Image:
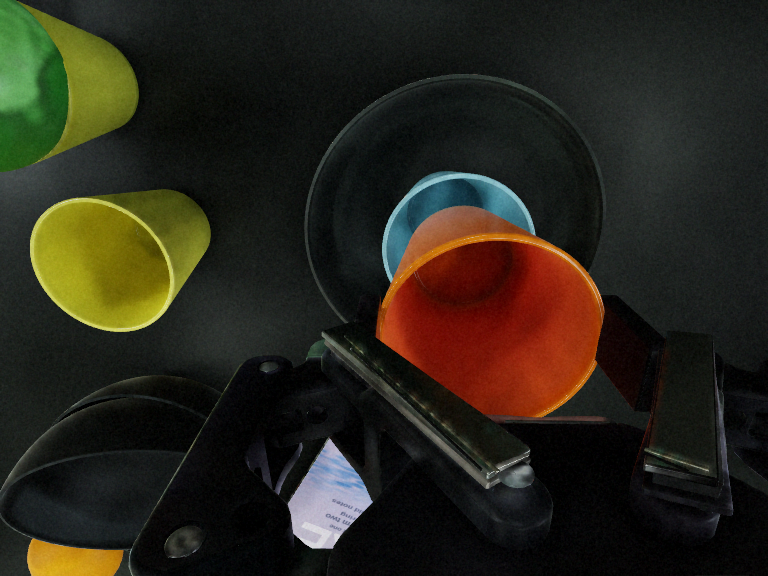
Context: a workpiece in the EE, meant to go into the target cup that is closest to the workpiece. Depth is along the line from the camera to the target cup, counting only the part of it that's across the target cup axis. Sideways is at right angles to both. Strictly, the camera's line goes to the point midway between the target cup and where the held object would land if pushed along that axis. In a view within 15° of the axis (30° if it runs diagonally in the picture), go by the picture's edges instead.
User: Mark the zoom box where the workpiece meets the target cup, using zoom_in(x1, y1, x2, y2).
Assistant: zoom_in(330, 110, 630, 410)
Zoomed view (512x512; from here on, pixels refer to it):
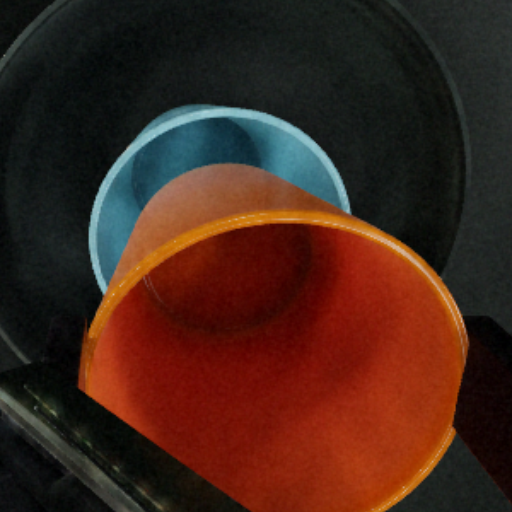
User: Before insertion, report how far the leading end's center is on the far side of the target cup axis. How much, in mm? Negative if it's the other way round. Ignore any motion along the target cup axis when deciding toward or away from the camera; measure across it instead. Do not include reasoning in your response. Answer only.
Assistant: 2.9
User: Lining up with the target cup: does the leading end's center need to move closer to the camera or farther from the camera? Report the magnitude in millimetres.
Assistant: 2.9 mm closer
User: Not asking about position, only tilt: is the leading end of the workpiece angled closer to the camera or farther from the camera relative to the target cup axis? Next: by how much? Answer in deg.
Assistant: 1 deg closer
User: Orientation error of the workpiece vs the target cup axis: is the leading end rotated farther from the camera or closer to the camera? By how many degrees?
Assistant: 1 deg closer
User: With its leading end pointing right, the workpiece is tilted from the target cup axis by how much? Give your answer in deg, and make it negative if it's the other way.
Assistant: 0
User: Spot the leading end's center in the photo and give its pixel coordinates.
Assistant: (222, 251)
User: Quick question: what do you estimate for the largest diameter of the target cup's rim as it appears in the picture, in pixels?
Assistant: 249
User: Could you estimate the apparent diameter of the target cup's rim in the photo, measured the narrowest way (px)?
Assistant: 230
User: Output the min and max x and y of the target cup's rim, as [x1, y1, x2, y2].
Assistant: [97, 117, 343, 350]
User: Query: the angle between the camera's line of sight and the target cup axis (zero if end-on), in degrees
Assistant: 20
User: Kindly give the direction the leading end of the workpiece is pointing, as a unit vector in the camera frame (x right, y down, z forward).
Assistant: [0.04, -0.41, 0.91]
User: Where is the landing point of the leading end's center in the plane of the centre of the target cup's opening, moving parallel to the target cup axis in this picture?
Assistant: (221, 250)
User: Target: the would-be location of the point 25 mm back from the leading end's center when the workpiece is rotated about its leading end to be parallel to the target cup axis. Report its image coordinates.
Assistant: (233, 282)
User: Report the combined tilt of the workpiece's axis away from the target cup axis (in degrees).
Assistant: 1
